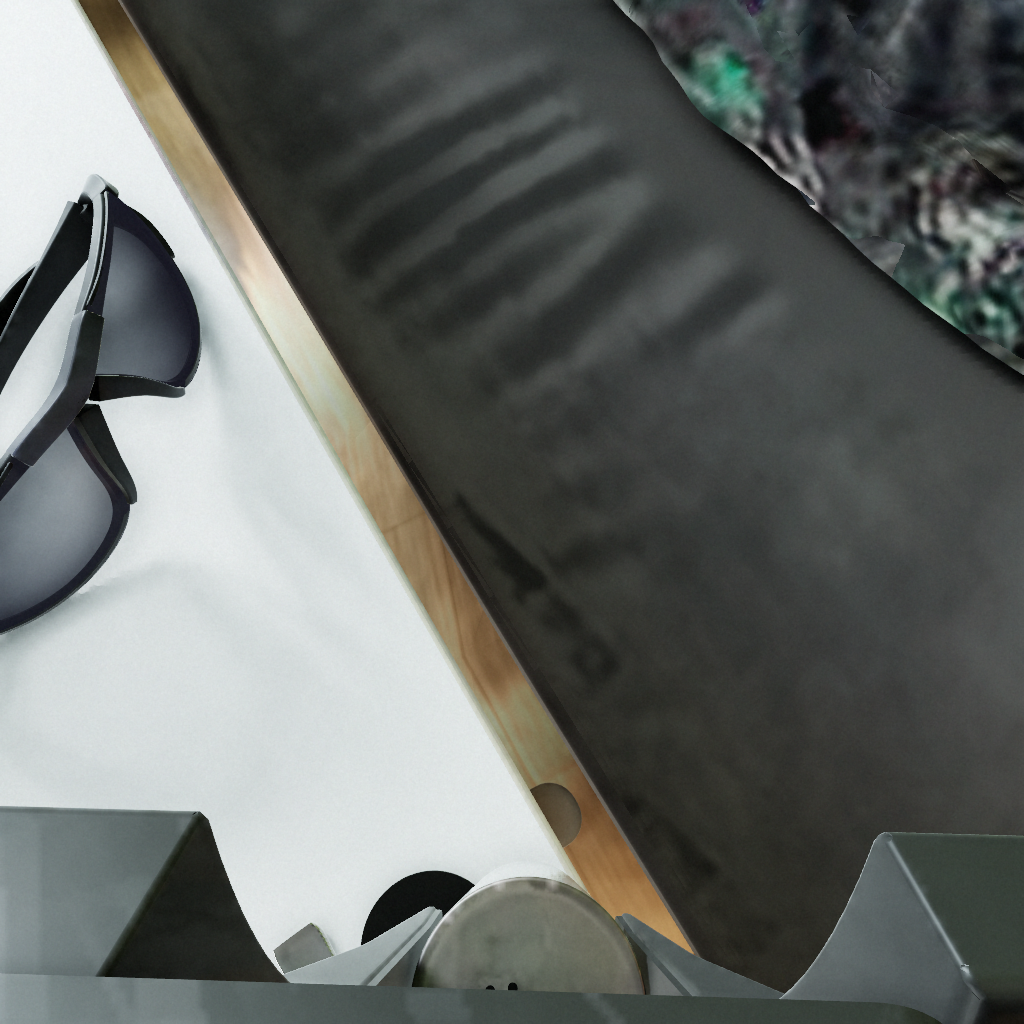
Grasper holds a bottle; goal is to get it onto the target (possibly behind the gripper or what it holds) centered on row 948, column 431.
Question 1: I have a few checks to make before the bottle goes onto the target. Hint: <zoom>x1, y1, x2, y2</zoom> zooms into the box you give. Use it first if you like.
<zoom>200, 414, 810, 1024</zoom>
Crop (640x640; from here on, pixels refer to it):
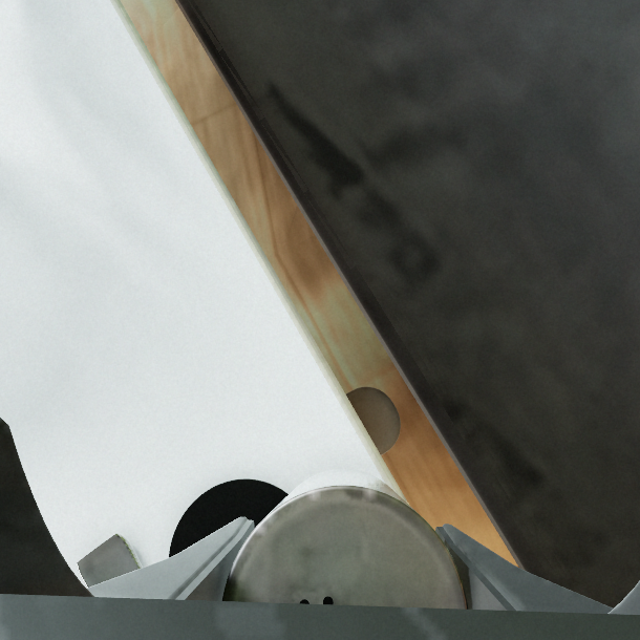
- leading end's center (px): (343, 550)
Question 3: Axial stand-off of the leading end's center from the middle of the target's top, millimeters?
Can't tell exactly when looking along the axis: roughly 0 to 12 mm. A look from the side would settle it.
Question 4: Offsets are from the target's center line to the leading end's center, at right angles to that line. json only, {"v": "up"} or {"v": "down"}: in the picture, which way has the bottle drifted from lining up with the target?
{"v": "up"}
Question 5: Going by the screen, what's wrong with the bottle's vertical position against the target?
It's high
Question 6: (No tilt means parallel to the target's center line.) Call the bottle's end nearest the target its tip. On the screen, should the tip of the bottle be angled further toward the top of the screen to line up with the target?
Yes
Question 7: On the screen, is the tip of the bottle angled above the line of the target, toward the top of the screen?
No
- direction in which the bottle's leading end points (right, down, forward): [0.02, 0.37, 0.93]
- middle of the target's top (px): (243, 561)
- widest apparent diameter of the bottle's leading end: 169 px
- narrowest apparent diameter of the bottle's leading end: 150 px
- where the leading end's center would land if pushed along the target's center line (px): (343, 547)
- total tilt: 4°
